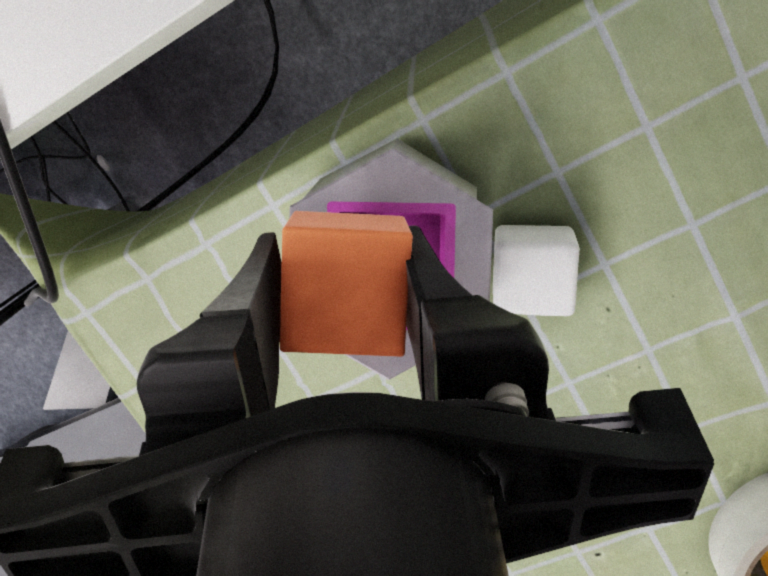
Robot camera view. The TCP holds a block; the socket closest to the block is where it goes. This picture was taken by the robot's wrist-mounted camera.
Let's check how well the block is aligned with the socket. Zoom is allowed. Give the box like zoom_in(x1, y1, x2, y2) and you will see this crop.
zoom_in(170, 90, 540, 460)
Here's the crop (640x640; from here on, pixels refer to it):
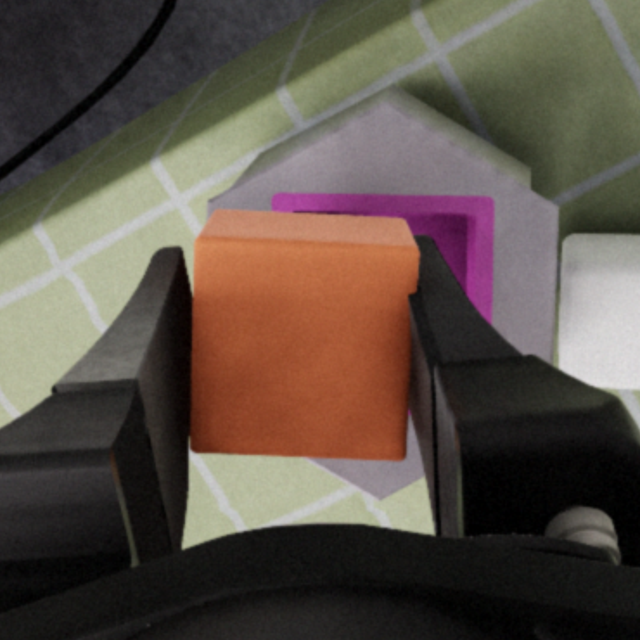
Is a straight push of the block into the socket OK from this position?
Not yet. Swing the block's back end 6° up in the image, pivoting on its leading end. Move the block 15 mm right and 2 mm down in the image. Then slide it straight in.
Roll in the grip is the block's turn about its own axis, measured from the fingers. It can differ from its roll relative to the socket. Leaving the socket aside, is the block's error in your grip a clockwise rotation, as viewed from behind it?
Yes
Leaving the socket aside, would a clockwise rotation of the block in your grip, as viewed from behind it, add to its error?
Yes
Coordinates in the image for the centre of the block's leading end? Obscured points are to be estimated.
(306, 307)
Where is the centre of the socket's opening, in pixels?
(382, 305)
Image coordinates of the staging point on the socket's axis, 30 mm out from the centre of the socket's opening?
(390, 322)
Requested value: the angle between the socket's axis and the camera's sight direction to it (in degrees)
6°
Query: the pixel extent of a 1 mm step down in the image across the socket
4.9
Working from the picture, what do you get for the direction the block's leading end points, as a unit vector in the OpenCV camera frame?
[-0.04, -0.23, 0.97]
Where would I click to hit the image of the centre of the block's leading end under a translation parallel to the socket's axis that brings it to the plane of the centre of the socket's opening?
(307, 297)
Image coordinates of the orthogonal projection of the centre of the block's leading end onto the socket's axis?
(387, 316)
